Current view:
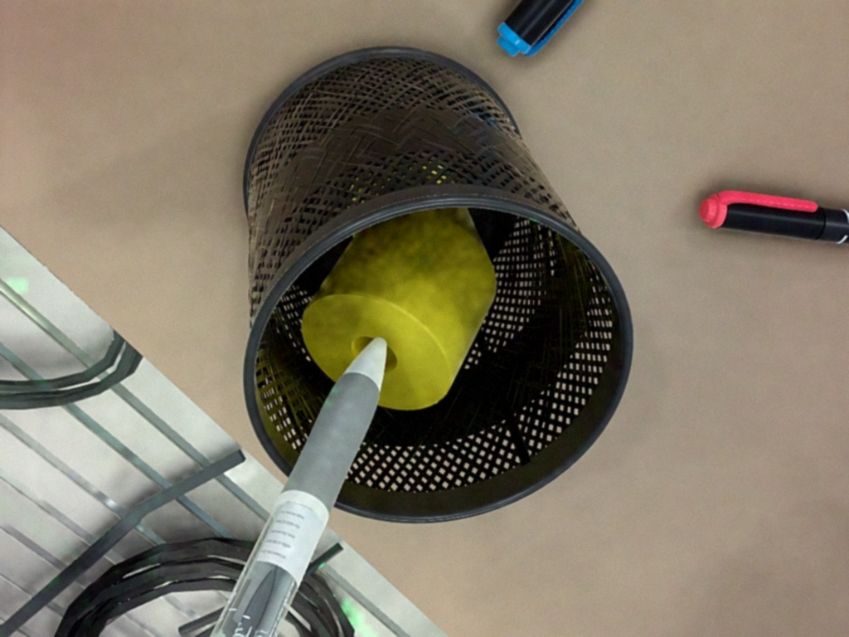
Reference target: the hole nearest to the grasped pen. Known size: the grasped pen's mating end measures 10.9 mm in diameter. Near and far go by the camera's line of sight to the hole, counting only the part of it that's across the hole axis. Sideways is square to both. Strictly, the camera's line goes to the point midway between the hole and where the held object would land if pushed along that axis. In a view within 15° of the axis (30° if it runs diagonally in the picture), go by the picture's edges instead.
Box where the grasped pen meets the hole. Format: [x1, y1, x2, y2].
[270, 250, 490, 470]
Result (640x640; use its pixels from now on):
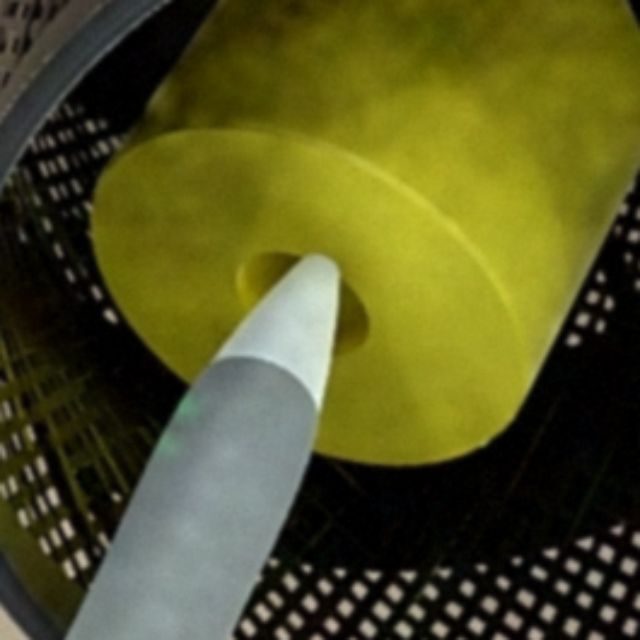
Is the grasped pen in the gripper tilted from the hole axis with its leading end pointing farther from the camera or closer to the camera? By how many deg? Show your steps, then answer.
If it were straight, the grasped pen would be seen about 53° from end-on
It's seen about 45° from end-on
Its back end leans 53 - 45 = 8° closer to the camera, so its leading end points farther from the camera
=> 8° farther
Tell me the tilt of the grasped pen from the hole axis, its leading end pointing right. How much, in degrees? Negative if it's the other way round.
-4
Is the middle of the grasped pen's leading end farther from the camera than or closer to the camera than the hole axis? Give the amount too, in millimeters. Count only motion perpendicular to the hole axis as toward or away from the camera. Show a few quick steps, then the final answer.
Leading end at (320, 268), hole at (302, 304)
Gap along the axis ≈ 2.8 mm
Pushed straight in, it lands at (334, 245)
Its miss has a component of 67.7 px closer to the camera
Scale that way ≈ 7.25 px/mm
Offset = 67.7 / 7.25 = 9.3 mm
=> 9.3 mm closer
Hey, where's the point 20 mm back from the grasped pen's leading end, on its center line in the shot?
(240, 439)
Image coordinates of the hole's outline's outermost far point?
(281, 341)
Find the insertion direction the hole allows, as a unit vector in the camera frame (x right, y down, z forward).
[0.38, -0.67, 0.63]
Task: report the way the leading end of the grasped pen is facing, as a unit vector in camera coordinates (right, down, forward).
[0.27, -0.63, 0.73]
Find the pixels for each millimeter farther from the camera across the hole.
7.0
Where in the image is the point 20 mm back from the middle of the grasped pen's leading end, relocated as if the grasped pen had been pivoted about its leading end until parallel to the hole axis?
(213, 449)
